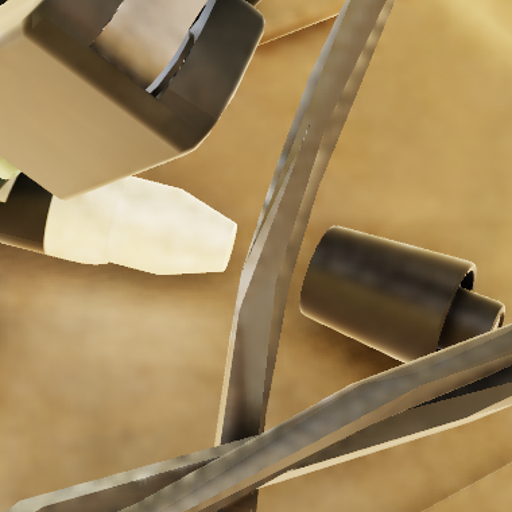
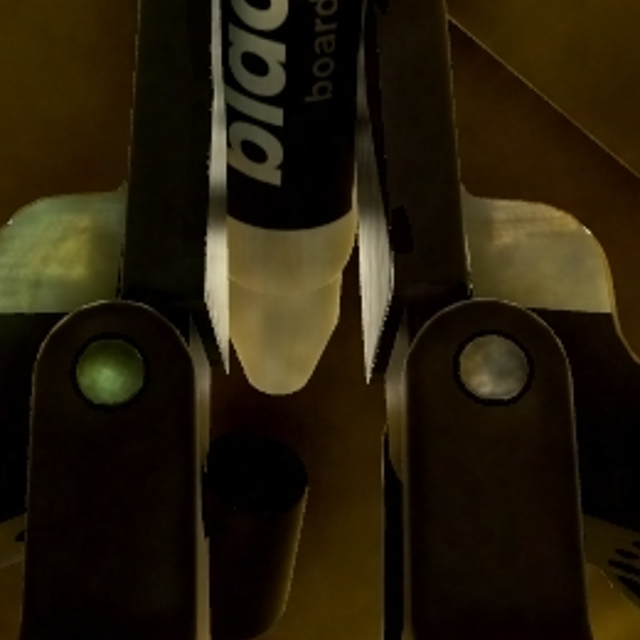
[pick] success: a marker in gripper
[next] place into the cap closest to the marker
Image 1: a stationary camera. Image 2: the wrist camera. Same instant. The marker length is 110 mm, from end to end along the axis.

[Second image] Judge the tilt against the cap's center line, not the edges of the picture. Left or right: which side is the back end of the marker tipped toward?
Left
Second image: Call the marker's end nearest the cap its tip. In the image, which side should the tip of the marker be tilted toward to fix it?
Left
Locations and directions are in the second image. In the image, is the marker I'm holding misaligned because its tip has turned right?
Yes
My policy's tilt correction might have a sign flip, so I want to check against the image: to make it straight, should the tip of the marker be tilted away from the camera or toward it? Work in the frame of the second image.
The tip should be tilted toward the camera.
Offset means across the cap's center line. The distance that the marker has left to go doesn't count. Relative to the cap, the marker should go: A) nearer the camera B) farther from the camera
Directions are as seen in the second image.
A
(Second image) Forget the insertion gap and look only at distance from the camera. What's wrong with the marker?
Too far from the camera.
